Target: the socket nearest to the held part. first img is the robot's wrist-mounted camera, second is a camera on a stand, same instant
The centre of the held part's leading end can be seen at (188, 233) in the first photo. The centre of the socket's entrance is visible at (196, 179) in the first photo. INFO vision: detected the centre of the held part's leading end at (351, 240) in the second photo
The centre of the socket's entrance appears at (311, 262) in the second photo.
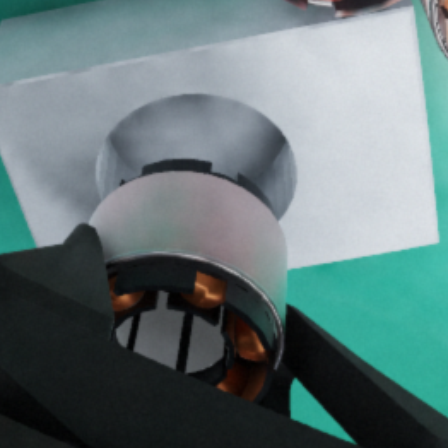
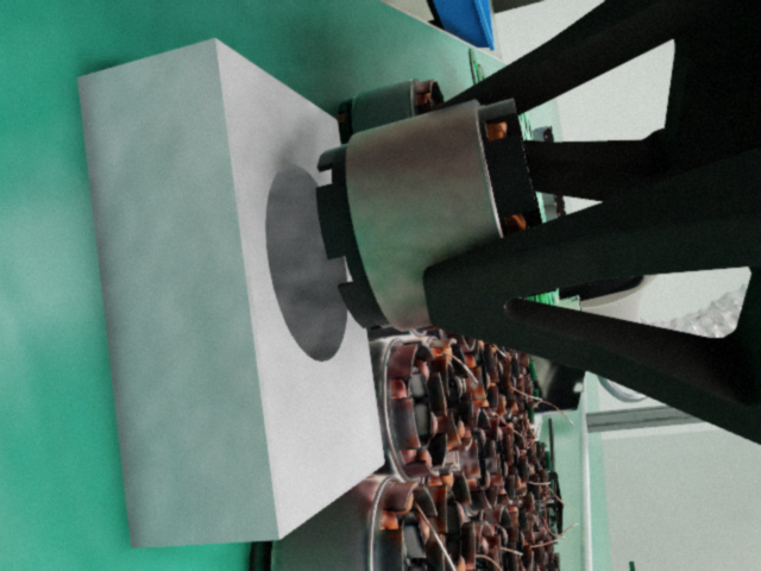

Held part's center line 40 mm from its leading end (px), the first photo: (168, 360)
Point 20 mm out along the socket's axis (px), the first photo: (194, 235)
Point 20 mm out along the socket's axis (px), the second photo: (392, 248)
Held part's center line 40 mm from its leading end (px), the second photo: (530, 196)
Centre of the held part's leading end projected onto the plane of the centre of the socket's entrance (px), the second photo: (300, 249)
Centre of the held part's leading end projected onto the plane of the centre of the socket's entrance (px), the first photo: (190, 199)
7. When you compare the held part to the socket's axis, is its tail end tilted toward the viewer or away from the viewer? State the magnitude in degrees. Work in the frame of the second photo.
Away, 3 deg
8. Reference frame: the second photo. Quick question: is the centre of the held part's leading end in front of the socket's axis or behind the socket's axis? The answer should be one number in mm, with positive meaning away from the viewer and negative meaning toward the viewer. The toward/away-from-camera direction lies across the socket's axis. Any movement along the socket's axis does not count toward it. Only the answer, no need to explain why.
-5.2
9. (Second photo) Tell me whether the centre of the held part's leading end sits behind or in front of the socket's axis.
In front
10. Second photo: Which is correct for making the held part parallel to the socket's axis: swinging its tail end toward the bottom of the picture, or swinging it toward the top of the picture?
Down
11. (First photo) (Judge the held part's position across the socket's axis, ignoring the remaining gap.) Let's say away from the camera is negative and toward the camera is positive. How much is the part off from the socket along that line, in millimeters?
-6.1 mm
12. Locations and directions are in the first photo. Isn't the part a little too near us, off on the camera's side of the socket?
No
